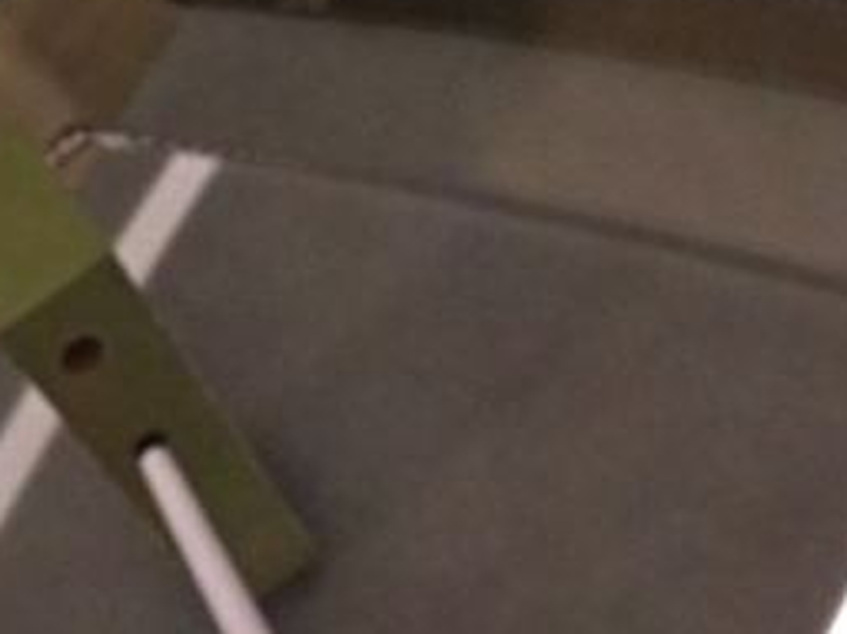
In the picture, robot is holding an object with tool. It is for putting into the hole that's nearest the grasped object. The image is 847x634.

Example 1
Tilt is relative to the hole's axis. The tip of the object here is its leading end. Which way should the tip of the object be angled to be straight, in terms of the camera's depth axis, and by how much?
Toward the camera, 9°
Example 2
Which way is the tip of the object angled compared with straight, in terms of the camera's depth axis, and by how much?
Away from the camera, 9°
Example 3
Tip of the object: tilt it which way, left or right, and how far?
3° to the left
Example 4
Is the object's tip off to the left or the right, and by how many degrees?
The right, 3°
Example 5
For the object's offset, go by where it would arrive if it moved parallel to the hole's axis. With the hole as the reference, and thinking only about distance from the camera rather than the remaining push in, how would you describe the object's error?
Further from the camera than the target
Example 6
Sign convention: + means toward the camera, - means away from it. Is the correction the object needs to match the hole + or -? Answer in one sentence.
The correction is +.
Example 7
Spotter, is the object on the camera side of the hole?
No
